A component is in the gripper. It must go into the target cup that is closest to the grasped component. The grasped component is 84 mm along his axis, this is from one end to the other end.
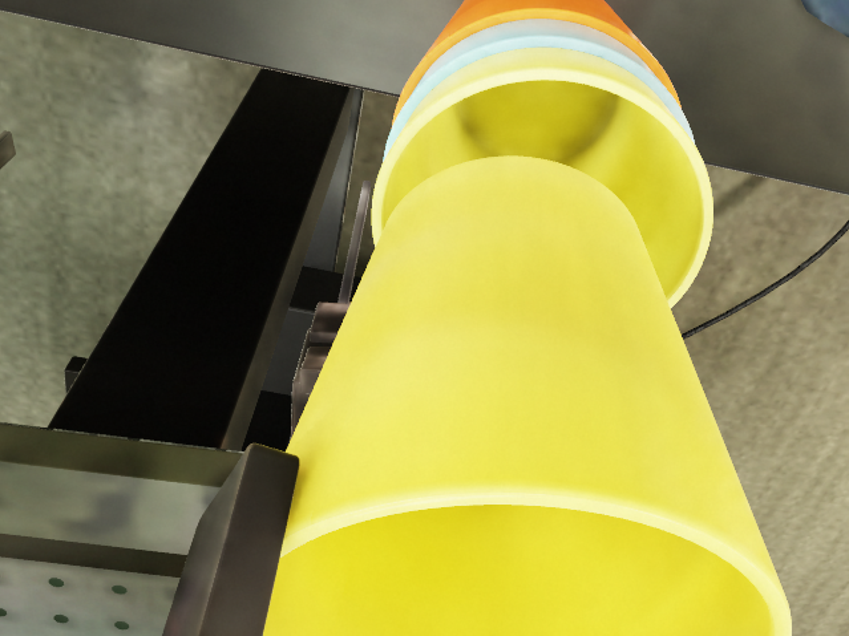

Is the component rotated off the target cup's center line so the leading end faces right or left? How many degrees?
Right, 1 degree

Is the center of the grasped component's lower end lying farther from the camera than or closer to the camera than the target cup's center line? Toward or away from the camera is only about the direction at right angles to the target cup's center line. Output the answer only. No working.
Closer

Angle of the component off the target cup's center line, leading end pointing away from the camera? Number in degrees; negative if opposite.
-7

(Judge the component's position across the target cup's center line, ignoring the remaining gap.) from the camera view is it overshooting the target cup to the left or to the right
to the left

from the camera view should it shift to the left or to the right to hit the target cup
to the right
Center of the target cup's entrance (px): (541, 231)
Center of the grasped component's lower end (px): (511, 260)
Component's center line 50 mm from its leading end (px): (508, 454)
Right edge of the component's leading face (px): (641, 258)
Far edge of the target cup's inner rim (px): (543, 354)
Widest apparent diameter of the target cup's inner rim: 322 px
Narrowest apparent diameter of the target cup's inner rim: 272 px
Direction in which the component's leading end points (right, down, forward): [0.01, -0.65, 0.76]
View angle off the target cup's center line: 32 degrees

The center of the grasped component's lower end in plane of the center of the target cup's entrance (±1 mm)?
No
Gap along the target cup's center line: 16.3 mm
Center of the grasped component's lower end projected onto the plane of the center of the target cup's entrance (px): (511, 220)
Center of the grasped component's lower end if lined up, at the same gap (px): (543, 271)
